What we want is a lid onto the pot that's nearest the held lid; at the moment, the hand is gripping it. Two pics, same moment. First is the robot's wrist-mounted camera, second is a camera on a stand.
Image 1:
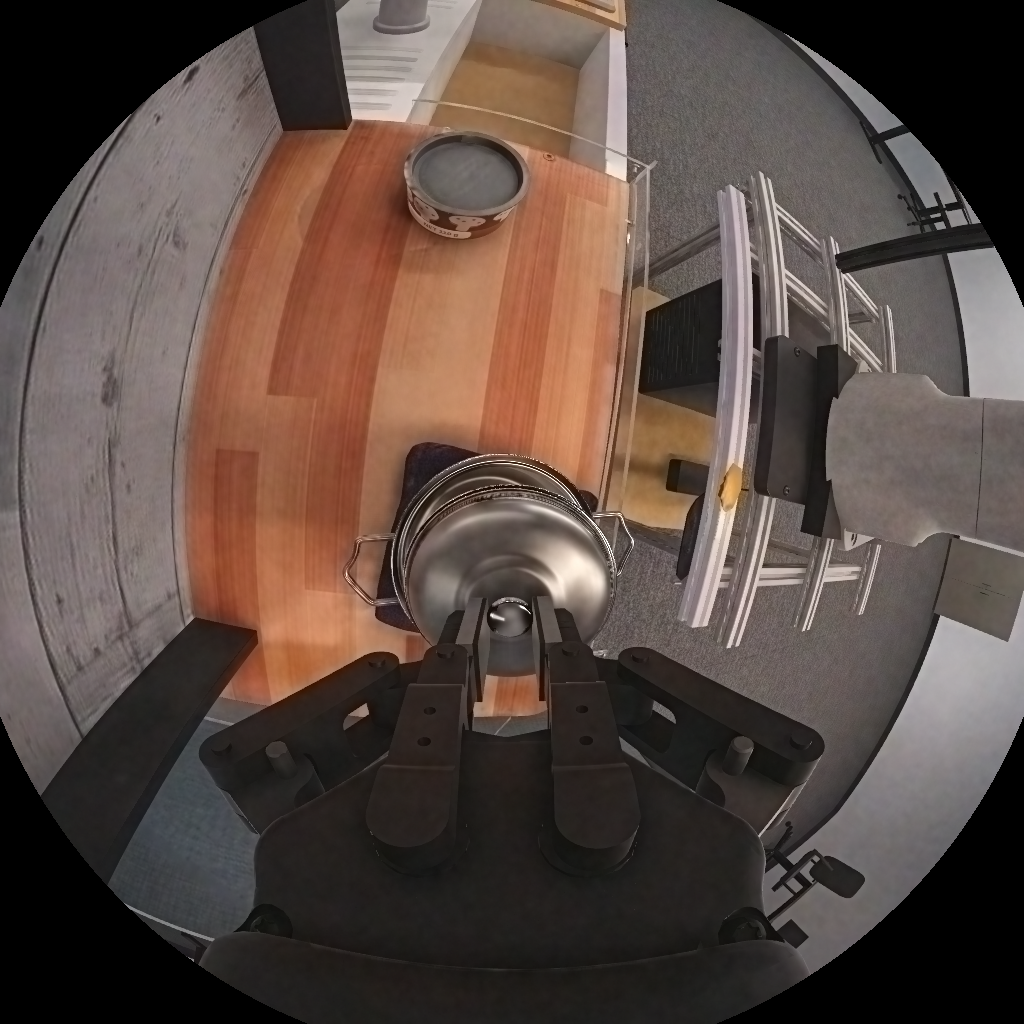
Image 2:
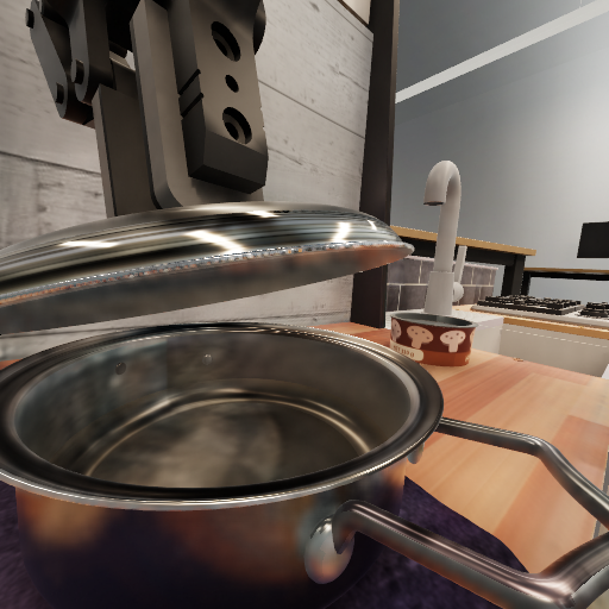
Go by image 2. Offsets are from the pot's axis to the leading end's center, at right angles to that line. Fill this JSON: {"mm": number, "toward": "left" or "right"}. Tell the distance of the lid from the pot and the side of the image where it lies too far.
{"mm": 6.1, "toward": "left"}

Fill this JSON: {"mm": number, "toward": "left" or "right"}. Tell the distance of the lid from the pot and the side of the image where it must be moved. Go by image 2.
{"mm": 6.1, "toward": "right"}

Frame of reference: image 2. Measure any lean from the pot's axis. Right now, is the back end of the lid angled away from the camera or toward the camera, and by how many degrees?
Away from the camera, 10 degrees

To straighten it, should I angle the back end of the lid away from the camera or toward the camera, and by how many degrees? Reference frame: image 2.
Toward the camera, 10 degrees

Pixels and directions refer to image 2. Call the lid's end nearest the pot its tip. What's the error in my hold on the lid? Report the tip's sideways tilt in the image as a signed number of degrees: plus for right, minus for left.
13°

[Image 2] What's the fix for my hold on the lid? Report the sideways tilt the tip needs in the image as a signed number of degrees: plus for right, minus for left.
-13°

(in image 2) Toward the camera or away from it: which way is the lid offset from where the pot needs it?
Toward

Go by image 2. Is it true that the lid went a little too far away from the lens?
No

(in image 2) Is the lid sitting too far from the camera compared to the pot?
No
